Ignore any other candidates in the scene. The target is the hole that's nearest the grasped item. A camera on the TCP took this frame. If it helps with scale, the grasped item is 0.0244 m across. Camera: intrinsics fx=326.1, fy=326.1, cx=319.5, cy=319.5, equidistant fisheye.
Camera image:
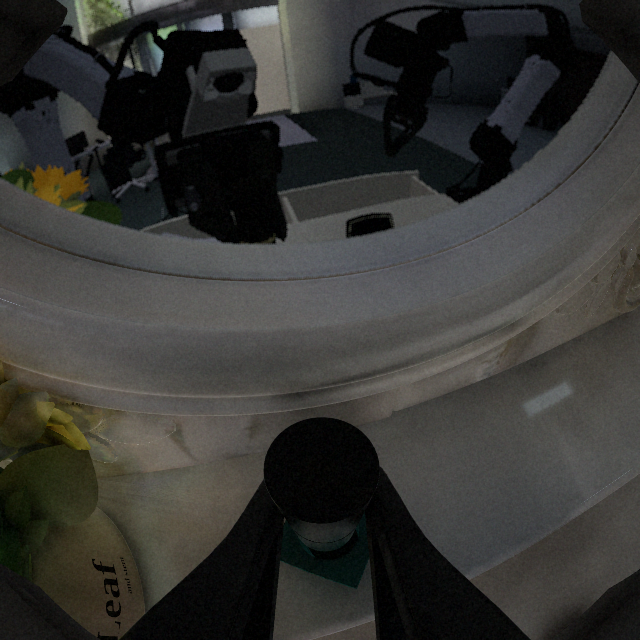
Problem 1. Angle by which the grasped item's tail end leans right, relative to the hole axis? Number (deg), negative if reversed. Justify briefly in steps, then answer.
Bottom at [324, 523]
50 mm back along its center line: [323, 494]
If it were straight, that would be at [310, 495]
The difference has a component of 12.5 px right
At about 3.67 px/mm, that's 12.5 / 3.67 = 3.4 mm
Its tail end leans asin(3.4 / 50) = 4° that way, so its bottom points left
Final answer: 4
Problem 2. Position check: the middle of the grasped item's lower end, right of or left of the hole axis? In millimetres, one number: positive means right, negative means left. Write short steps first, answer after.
Bottom at [324, 523], hole at [328, 531]
Gap along the axis ≈ 1.0 mm
Pushed straight in, it lands at [325, 523]
Its miss has a component of 2.9 px left
Scale that way ≈ 2.45 px/mm
Offset = 2.9 / 2.45 = 1.2 mm
Final answer: -1.2
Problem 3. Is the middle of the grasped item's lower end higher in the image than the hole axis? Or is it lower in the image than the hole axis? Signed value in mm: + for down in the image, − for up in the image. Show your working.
Bottom at [324, 523], hole at [328, 531]
Gap along the axis ≈ 1.0 mm
Pushed straight in, it lands at [325, 523]
Its miss has a component of 7.2 px up in the image
Scale that way ≈ 2.26 px/mm
Offset = 7.2 / 2.26 = 3.2 mm
Final answer: -3.2
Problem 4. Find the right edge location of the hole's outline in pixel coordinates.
[358, 529]
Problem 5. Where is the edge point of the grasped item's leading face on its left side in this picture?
[294, 523]
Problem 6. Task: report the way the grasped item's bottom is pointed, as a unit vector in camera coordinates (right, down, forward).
[0.02, 0.71, 0.70]
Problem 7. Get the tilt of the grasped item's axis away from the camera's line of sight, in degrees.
9°
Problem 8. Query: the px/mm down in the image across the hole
2.3
